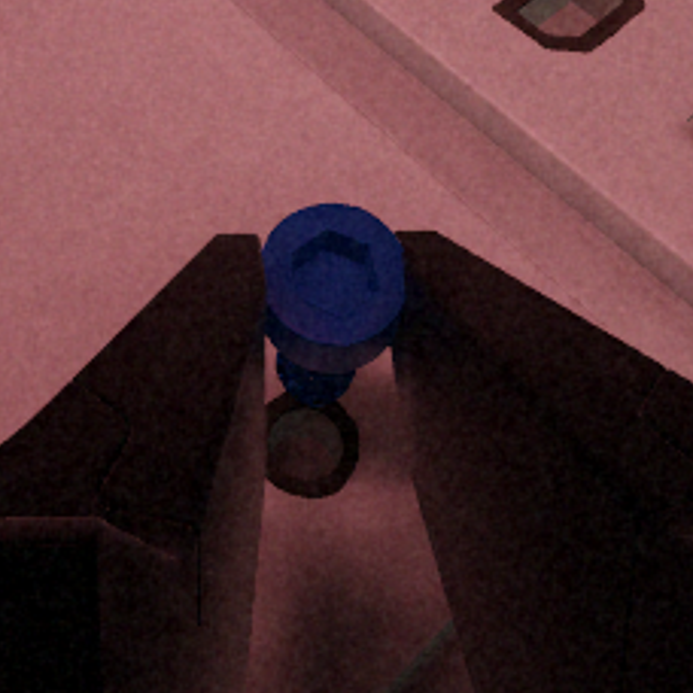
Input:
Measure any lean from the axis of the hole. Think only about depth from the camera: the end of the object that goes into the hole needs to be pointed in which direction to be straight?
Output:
Toward the camera
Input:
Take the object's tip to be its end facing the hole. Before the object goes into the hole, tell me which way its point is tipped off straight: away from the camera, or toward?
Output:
Away
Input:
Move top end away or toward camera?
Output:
away
